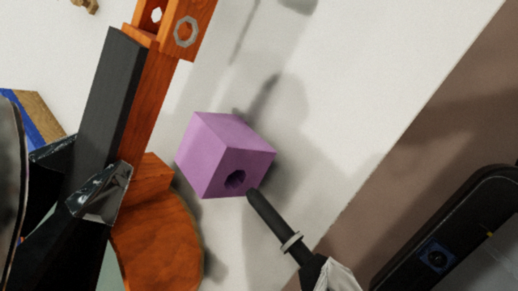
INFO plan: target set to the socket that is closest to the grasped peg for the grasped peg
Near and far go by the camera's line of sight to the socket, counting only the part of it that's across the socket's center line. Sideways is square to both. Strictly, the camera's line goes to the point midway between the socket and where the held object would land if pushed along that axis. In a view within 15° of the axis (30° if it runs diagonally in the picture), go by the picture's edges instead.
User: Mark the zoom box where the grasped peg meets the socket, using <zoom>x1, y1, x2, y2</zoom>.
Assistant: <zoom>180, 150, 300, 270</zoom>
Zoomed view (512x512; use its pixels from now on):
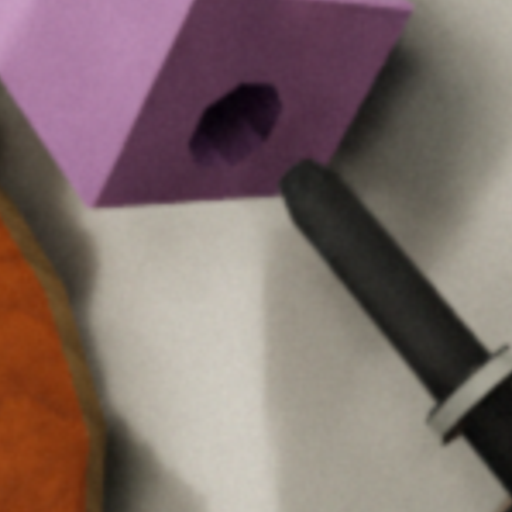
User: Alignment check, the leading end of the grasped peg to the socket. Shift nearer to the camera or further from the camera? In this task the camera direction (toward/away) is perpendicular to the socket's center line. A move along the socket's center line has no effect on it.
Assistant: further
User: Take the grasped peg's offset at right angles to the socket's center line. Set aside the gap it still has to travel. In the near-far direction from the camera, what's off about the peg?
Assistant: It's too near the camera.
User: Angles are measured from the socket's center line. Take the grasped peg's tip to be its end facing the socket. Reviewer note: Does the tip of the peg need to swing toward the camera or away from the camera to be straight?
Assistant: The tip needs to swing 13° away from the camera.
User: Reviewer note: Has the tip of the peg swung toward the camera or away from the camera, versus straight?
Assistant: The tip has swung 13° toward the camera.
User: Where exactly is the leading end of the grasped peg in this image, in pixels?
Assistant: (294, 172)
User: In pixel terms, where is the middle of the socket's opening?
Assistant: (236, 126)
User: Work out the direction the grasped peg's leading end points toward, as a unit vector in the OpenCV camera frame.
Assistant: [-0.62, -0.66, 0.43]
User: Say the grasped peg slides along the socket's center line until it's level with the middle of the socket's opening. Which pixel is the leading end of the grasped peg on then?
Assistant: (241, 110)
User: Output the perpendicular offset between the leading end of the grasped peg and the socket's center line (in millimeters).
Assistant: 2 mm
